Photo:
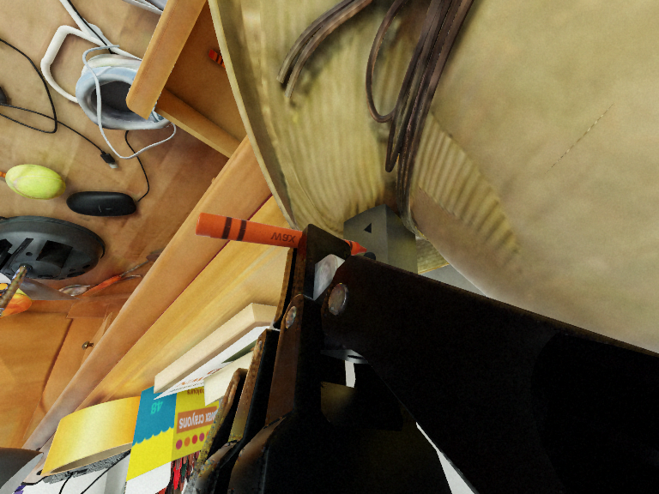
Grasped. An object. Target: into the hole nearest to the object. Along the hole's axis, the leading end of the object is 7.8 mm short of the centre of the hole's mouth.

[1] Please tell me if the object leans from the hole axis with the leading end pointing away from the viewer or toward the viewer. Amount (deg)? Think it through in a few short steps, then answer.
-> Leading end at [365, 250]
50 mm back along its center line: [288, 238]
If it were straight, that would be at [288, 231]
The difference has a component of 1.8 px toward the viewer
At about 1.19 px/mm, that's 1.8 / 1.19 = 1.5 mm
Its back end leans asin(1.5 / 50) = 2° that way, so its leading end points away from the viewer
Answer: 2 degrees away
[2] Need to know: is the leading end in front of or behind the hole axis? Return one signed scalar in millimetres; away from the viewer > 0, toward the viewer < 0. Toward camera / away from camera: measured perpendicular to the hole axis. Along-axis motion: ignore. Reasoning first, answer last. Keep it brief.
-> Leading end at [365, 250], hole at [368, 258]
Gap along the axis ≈ 7.8 mm
Pushed straight in, it lands at [373, 252]
Its miss has a component of 3.3 px toward the viewer
Scale that way ≈ 1.35 px/mm
Offset = 3.3 / 1.35 = 2.4 mm
Answer: -2.4
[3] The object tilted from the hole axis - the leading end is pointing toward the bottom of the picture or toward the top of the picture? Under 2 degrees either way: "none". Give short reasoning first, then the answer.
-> Leading end at [365, 250]
50 mm back along its center line: [288, 238]
If it were straight, that would be at [288, 231]
The difference has a component of 6.5 px toward the bottom of the picture
At about 2.46 px/mm, that's 6.5 / 2.46 = 2.6 mm
Its back end leans asin(2.6 / 50) = 3° that way, so its leading end points toward the top of the picture
Answer: up
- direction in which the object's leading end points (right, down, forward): [0.74, 0.11, 0.67]
